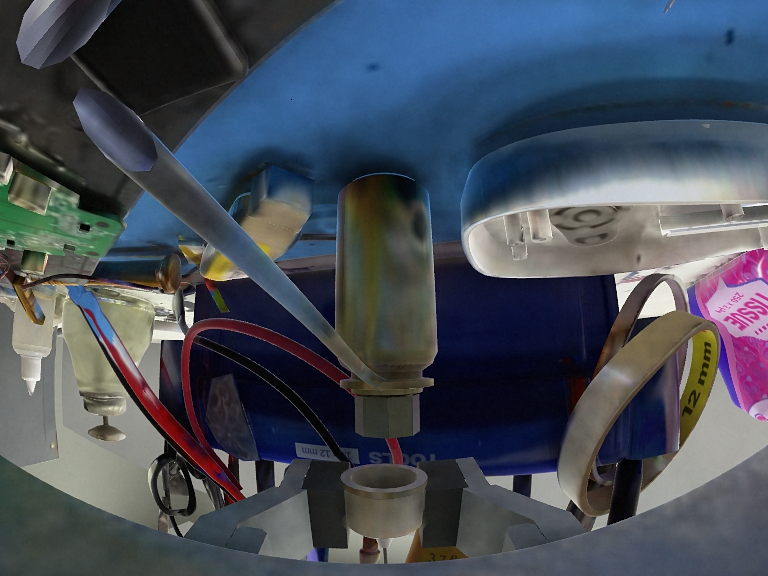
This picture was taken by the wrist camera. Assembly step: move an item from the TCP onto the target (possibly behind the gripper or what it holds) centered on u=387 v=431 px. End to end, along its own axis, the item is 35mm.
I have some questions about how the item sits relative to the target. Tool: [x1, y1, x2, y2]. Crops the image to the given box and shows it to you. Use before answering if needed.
[260, 356, 480, 576]
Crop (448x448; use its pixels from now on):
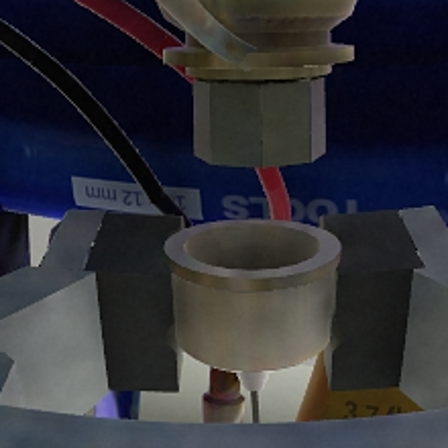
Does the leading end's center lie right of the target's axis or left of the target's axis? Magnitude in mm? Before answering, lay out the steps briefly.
Leading end at (252, 245), target at (260, 154)
Gap along the axis ≈ 11.3 mm
Pushed straight on, it lands at (250, 149)
Its miss has a component of 9.2 px left
Scale that way ≈ 9.31 px/mm
Offset = 9.2 / 9.31 = 1.0 mm
Answer: left, 1.0 mm
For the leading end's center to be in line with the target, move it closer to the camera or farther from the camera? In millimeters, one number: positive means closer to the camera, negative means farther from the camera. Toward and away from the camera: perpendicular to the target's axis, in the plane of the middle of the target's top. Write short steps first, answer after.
Leading end at (252, 245), target at (260, 154)
Gap along the axis ≈ 11.3 mm
Pushed straight on, it lands at (250, 149)
Its miss has a component of 5.0 px farther from the camera
Scale that way ≈ 1.71 px/mm
Offset = 5.0 / 1.71 = 2.9 mm
Answer: 2.9
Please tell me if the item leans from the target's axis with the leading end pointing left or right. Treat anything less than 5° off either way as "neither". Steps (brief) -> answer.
Leading end at (252, 245)
20 mm back along its center line: (253, 391)
If it were straight, that would be at (255, 393)
The difference has a component of 2.0 px left
At about 8.54 px/mm, that's 2.0 / 8.54 = 0.2 mm
Its back end leans asin(0.2 / 20) = 1° that way, so its leading end points right
Answer: neither
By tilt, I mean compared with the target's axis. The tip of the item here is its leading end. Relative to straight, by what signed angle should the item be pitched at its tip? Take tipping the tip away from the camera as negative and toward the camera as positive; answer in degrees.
-2°
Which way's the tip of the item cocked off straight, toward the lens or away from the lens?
Toward
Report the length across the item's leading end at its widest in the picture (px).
177 px
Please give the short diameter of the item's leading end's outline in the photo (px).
59 px
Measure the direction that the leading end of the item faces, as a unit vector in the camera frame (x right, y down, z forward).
[0.00, -0.98, 0.19]
